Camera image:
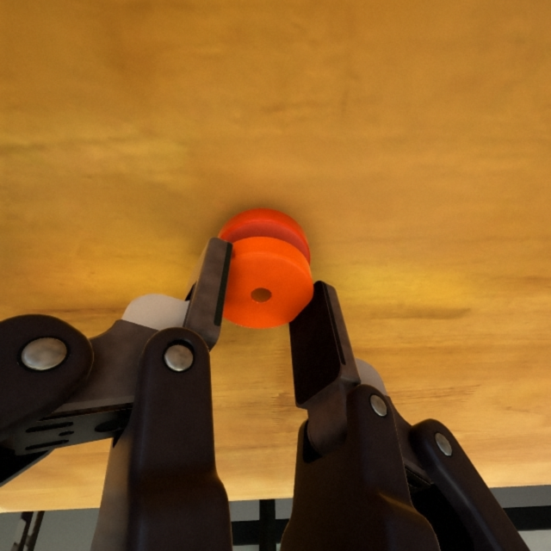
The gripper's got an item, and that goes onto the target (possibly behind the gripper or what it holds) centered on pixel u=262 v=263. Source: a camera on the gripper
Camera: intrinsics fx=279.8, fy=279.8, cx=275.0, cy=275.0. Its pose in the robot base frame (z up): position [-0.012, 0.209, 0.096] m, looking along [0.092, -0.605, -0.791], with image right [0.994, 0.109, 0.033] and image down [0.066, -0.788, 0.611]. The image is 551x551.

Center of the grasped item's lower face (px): [261, 277]
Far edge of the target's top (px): [262, 299]
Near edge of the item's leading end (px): [261, 235]
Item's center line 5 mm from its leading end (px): [261, 286]
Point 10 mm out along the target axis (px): [262, 280]
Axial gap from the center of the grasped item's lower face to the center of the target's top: 4 mm
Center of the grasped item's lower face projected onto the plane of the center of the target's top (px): [261, 270]
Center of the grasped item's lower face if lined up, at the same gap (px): [262, 270]
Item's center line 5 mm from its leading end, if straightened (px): [260, 286]

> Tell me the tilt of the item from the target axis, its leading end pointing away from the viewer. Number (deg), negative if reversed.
-3

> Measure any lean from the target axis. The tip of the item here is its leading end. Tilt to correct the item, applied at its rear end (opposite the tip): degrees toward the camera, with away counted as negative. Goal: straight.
3°

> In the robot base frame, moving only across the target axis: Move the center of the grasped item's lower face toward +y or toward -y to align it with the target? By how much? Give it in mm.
+y, 3 mm

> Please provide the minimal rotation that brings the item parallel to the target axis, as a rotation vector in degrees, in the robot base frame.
[-3, 0, 0]

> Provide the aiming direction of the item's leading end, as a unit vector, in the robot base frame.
[-0.01, 0.05, -1.00]

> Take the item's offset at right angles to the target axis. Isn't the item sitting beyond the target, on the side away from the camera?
Yes

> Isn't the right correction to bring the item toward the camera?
Yes

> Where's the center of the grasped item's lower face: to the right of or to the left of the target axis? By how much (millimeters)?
0 mm

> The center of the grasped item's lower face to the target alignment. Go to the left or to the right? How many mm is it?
0 mm
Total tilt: 3°
